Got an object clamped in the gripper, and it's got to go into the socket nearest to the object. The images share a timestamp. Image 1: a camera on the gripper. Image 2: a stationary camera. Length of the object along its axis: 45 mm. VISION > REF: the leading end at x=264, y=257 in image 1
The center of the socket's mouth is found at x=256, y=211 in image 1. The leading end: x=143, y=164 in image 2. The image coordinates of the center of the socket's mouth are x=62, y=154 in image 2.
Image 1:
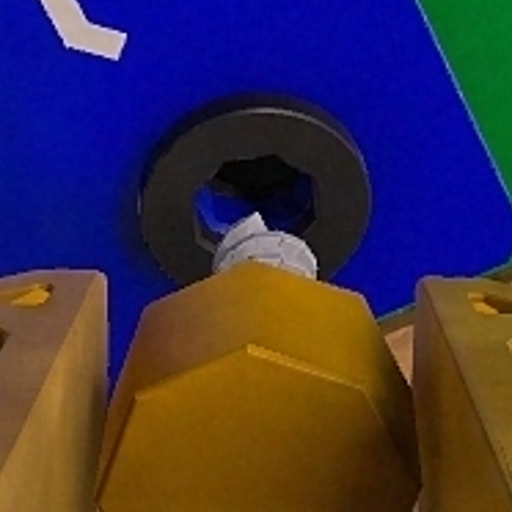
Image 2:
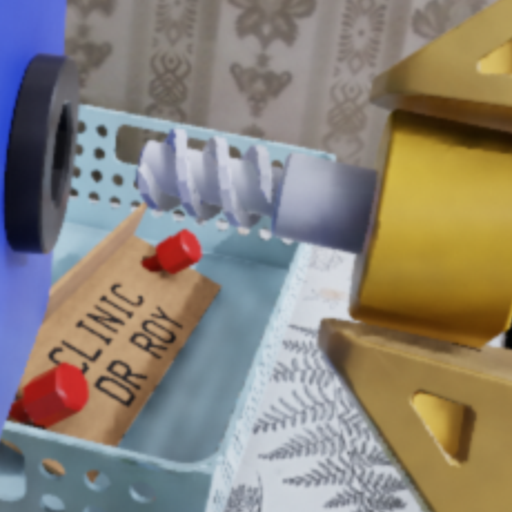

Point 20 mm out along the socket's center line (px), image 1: x=278, y=327
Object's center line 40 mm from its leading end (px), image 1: x=258, y=466
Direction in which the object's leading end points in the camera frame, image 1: [0.02, -0.26, 0.96]
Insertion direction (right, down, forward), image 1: [-0.10, -0.42, 0.90]
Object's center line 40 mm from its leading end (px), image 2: x=466, y=233
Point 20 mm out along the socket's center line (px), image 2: x=227, y=170
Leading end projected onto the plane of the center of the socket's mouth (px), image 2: x=60, y=156
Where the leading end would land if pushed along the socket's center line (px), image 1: x=254, y=203
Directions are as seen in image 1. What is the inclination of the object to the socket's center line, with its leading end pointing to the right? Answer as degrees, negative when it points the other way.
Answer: 5
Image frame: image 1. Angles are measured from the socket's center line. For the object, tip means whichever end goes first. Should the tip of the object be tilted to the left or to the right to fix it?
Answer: The tip should be tilted to the left.
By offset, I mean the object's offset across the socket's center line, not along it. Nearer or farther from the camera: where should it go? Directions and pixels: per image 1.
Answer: farther
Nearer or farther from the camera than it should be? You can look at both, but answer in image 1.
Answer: nearer
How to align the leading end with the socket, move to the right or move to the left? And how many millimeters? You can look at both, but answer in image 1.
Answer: 0 mm
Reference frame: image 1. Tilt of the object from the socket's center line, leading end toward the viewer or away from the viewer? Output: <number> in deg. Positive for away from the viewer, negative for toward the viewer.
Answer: 11
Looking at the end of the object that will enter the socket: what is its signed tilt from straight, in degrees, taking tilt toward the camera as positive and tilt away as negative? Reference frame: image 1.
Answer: -11°
